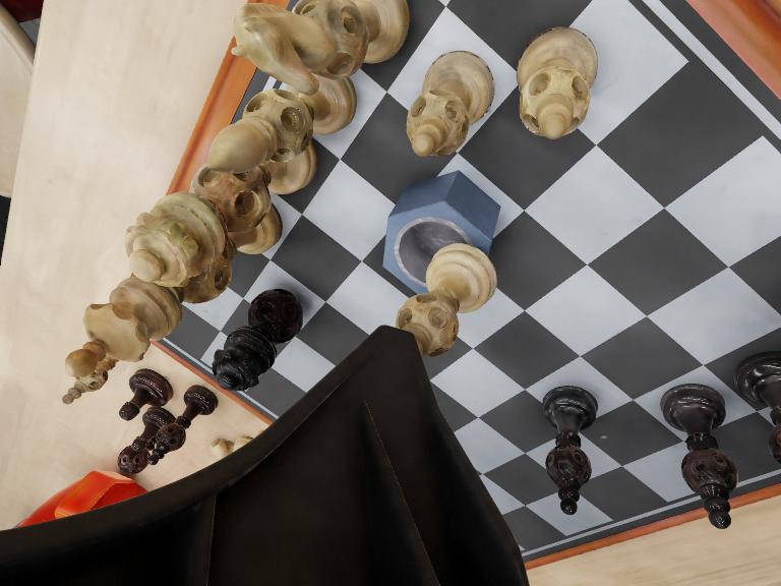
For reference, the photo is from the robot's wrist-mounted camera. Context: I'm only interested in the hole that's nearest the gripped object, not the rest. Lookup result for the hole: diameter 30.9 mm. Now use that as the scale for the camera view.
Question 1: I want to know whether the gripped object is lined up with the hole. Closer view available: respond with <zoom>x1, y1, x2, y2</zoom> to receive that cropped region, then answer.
<zoom>340, 150, 570, 380</zoom>
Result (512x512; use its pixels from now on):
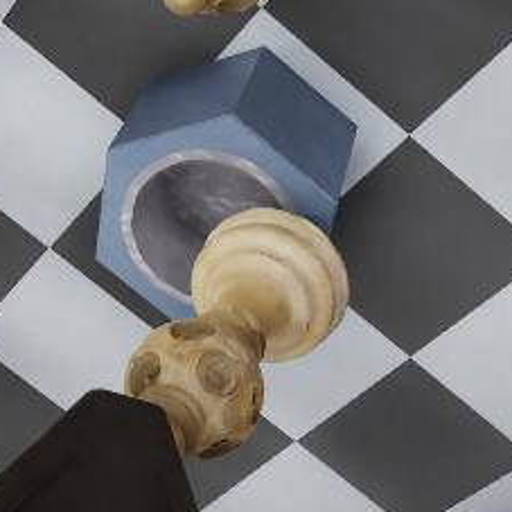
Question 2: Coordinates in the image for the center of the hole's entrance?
(209, 233)
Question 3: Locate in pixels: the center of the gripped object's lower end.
(274, 279)
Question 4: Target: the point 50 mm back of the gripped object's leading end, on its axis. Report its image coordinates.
(169, 412)
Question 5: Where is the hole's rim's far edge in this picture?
(188, 296)
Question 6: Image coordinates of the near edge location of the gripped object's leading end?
(301, 213)
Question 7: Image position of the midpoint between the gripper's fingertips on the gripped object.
(101, 419)
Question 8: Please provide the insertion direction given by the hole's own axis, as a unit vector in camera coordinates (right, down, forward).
[0.28, -0.56, 0.78]
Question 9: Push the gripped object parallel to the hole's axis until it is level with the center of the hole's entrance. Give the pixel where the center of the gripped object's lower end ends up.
(280, 260)
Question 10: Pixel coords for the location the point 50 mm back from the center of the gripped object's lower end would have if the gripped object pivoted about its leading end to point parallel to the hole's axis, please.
(217, 458)
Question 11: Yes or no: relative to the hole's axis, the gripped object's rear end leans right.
No
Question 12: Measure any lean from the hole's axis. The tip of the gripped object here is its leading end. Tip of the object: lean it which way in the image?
Left
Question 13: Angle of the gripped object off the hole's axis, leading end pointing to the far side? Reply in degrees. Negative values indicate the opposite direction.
+5
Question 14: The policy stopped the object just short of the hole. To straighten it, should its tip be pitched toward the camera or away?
Its tip should be pitched toward the camera.
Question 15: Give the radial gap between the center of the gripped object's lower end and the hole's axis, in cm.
1.43 cm
